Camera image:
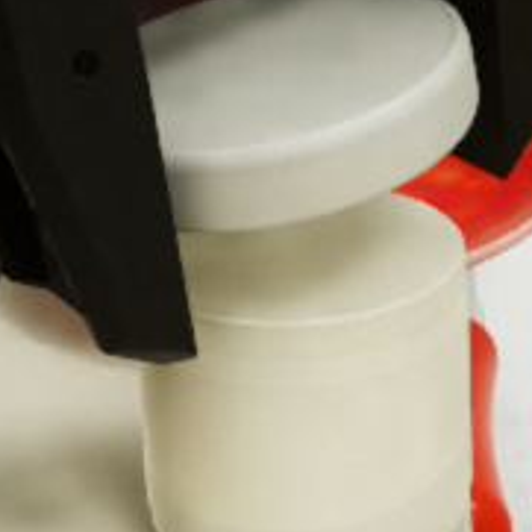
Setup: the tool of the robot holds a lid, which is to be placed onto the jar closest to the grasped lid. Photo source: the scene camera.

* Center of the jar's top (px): (299, 246)
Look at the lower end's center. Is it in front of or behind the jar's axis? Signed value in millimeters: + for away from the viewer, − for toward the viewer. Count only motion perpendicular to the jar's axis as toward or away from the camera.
-7.9
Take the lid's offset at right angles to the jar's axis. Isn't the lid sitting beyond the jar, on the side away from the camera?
No
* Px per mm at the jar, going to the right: 8.5
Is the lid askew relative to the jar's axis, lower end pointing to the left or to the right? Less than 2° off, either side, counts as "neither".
Right
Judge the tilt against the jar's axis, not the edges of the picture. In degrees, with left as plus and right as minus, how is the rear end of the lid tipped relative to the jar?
+8.4°
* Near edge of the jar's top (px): (304, 321)
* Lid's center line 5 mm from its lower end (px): (271, 87)
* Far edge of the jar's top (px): (296, 183)
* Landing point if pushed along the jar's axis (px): (286, 275)
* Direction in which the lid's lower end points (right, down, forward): [0.16, 0.90, 0.40]
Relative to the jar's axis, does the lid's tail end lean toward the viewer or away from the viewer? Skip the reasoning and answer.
Toward
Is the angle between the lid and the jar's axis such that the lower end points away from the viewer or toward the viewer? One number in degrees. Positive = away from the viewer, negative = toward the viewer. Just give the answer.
5.7
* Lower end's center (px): (279, 127)
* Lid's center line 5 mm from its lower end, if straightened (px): (277, 85)
